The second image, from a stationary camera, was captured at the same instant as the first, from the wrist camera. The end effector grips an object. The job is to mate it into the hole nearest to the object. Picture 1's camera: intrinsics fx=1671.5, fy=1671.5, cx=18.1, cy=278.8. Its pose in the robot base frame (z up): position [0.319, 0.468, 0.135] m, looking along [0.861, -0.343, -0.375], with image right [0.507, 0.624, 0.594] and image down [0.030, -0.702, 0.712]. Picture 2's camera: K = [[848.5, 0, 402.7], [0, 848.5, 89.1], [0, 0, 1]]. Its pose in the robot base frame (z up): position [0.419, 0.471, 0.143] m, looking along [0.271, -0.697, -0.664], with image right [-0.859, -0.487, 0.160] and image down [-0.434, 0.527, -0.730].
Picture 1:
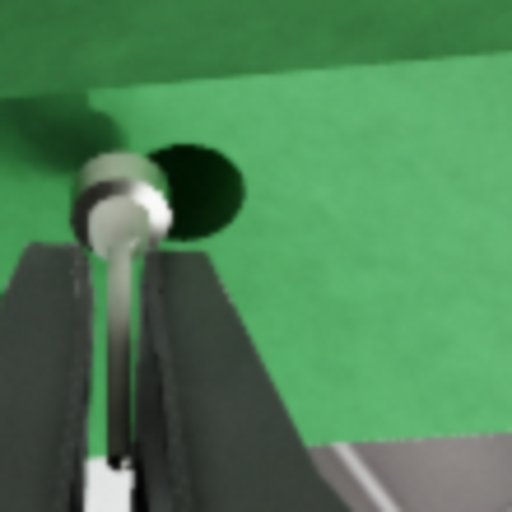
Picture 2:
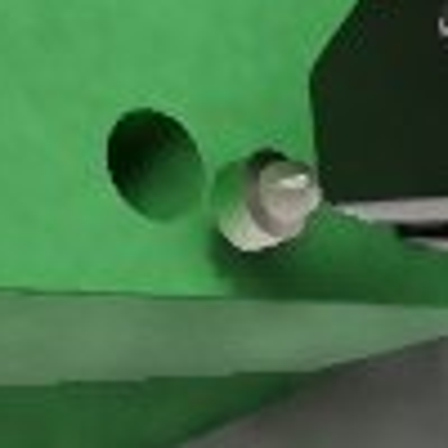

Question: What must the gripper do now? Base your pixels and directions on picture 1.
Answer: Tilt the object's rear end 3 degrees away from the camera, pivoting on its leading end. Shift the object 5.6 mm right and 4.6 mm away from the camera. Then push it straight in.
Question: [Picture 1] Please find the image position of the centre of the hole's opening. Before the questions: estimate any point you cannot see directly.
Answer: (183, 193)
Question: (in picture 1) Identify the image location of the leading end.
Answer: (120, 192)
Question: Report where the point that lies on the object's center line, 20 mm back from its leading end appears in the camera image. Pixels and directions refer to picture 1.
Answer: (119, 340)
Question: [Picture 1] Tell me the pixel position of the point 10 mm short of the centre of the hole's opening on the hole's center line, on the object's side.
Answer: (187, 265)
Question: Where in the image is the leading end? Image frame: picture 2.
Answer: (245, 204)
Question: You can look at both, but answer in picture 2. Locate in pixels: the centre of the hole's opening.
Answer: (158, 164)
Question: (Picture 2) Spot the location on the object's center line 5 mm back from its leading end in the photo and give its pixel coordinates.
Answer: (284, 191)
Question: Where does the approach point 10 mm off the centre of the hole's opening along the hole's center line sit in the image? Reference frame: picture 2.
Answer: (231, 128)
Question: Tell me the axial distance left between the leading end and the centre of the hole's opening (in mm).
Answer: 5.4
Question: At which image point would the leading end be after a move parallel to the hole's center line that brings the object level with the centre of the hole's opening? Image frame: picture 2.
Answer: (206, 221)
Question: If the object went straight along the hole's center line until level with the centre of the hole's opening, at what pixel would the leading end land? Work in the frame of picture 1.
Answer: (119, 155)
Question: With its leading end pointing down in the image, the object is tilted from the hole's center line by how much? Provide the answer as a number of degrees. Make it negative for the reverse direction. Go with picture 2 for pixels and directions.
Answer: -3
